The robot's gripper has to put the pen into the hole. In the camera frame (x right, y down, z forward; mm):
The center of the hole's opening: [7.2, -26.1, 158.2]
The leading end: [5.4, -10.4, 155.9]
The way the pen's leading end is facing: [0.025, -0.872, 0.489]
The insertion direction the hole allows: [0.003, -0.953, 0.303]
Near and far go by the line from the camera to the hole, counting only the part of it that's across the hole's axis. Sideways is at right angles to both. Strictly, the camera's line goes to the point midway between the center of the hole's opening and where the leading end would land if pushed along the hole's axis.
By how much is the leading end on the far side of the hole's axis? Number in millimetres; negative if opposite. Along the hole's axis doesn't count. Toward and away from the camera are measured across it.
2

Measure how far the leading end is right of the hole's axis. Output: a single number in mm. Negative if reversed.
-2

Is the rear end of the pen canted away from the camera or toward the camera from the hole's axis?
toward

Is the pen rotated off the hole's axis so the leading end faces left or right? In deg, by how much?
right, 1°
